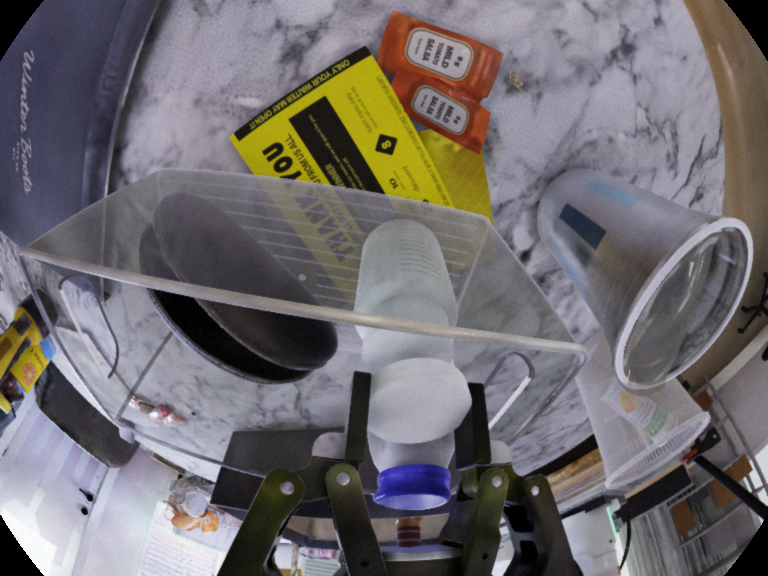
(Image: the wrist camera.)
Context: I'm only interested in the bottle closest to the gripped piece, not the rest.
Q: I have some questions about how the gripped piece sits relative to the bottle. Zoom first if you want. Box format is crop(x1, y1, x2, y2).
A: crop(290, 300, 470, 480)
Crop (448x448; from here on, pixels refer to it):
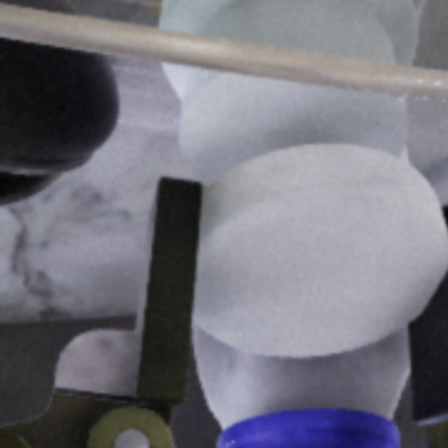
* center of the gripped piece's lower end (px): [311, 238]
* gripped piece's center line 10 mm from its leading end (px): [318, 282]
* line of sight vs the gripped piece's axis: 50 deg
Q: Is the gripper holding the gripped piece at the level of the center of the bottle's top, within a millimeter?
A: no
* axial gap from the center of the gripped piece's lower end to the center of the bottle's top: 11.7 mm
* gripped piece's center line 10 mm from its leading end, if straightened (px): [315, 285]
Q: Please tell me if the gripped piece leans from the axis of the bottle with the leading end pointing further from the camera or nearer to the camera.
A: further
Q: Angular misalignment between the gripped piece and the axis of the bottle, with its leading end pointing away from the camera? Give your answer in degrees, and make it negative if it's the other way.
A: 5
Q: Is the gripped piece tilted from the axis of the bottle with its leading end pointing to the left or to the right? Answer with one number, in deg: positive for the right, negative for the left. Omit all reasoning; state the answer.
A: -3
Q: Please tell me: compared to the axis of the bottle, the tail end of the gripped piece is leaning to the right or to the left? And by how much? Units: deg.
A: right, 3 deg
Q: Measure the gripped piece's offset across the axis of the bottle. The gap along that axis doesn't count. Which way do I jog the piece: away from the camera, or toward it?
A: toward
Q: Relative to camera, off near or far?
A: Far
